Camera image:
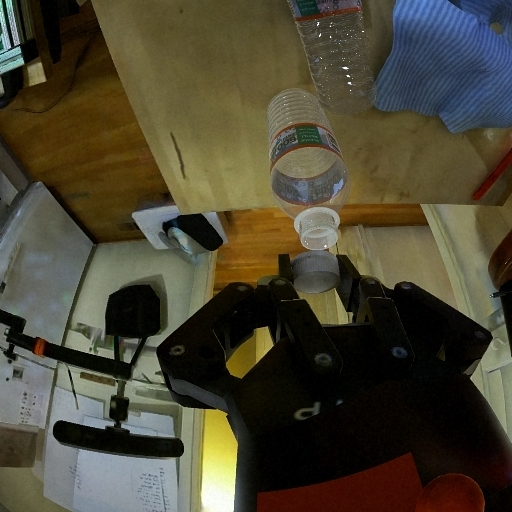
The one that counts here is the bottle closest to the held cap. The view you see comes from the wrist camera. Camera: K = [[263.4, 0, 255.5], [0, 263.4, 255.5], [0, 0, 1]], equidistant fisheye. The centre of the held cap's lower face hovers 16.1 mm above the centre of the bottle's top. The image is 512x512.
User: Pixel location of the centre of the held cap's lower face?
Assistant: [313, 263]
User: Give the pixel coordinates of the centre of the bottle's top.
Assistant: [319, 239]
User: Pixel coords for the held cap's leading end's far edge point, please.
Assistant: [315, 275]
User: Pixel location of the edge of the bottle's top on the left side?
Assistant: [300, 242]
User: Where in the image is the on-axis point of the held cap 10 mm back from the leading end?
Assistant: [315, 277]
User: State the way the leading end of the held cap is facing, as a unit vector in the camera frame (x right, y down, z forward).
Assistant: [0.02, -0.82, 0.56]
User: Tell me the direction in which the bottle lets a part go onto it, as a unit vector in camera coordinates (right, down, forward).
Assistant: [0.02, -0.83, 0.55]
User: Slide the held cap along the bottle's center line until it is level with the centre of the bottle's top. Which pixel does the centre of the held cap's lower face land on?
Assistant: [311, 242]
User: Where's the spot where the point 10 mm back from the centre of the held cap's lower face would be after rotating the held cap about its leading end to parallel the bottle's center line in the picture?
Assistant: [315, 277]
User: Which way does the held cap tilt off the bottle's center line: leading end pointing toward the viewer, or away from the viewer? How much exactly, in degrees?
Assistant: 1 deg away
